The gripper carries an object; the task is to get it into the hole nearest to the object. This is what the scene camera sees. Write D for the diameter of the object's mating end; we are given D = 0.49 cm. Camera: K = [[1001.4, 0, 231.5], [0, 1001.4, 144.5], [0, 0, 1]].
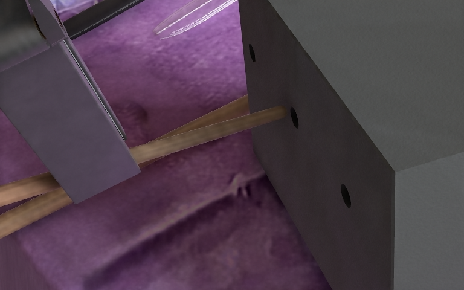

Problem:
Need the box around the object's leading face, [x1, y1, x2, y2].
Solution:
[283, 104, 288, 116]
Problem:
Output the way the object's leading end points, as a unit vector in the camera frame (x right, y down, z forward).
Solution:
[0.94, -0.28, 0.20]
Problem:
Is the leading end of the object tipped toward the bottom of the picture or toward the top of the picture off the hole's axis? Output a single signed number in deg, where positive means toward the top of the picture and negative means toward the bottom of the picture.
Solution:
1
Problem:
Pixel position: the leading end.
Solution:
(286, 110)
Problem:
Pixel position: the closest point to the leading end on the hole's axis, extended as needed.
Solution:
(288, 119)
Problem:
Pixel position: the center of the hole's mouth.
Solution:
(294, 117)
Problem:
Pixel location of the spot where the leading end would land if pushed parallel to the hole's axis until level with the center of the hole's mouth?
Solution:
(291, 108)
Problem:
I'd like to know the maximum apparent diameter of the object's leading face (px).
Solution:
12
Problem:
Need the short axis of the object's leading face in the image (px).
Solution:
3
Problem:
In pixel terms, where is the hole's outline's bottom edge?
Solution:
(297, 128)
